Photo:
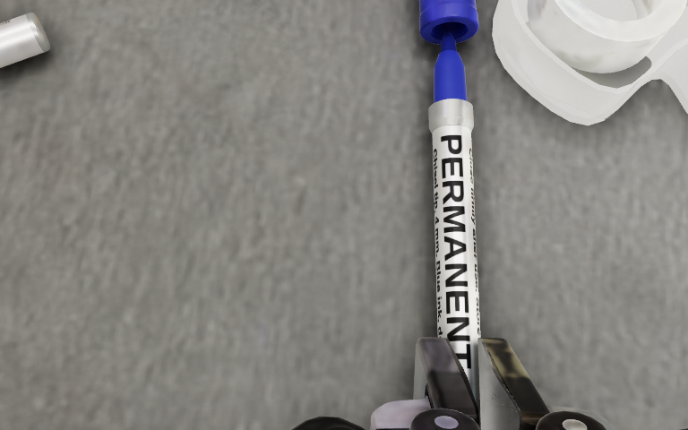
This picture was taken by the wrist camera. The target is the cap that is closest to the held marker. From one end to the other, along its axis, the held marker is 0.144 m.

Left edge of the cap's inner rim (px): (431, 33)
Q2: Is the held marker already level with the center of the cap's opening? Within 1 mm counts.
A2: Yes
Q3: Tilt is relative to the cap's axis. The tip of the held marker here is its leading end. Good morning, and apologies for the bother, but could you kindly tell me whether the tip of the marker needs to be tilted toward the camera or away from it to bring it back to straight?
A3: Toward
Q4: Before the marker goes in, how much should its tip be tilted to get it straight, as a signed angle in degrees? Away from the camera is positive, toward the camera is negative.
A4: -5°
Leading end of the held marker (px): (447, 32)
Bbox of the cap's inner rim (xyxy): [431, 22, 466, 39]
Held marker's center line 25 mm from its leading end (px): (450, 116)
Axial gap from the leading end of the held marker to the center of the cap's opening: 0.4 mm
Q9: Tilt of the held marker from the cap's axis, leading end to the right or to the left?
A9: Right
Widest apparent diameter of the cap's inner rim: 35 px
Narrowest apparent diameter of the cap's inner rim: 17 px
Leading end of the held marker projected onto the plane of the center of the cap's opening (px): (447, 31)
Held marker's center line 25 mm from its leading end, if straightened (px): (454, 118)
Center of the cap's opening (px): (449, 31)
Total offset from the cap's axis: 0.4 mm
